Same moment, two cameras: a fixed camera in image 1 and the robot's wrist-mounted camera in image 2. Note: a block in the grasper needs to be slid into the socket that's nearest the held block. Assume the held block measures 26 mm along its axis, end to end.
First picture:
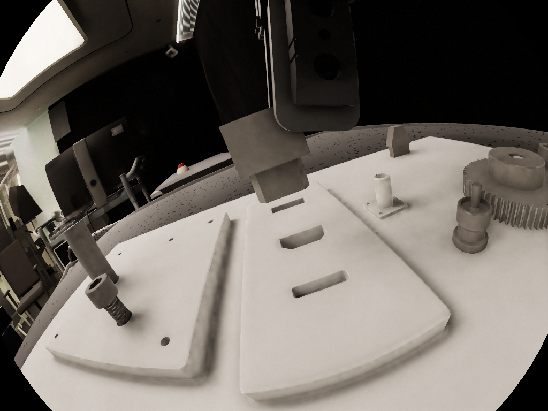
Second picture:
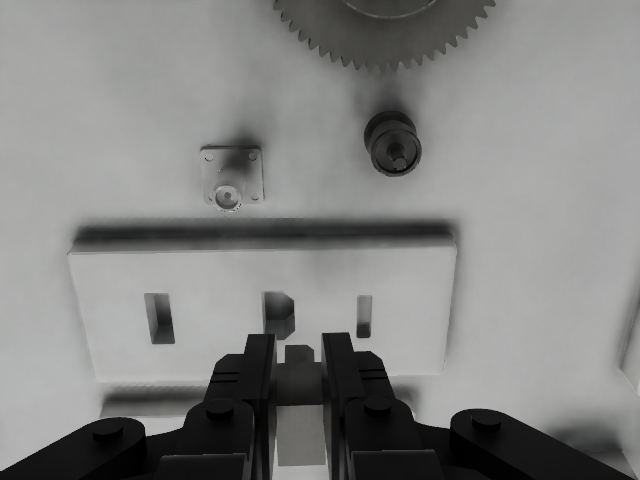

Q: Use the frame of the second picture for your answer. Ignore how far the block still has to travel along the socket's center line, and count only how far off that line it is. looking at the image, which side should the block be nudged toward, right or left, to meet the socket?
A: left
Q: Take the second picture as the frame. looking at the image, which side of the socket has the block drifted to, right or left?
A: right
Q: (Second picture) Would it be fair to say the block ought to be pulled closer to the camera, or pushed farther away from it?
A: pulled
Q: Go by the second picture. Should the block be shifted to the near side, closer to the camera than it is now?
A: Yes
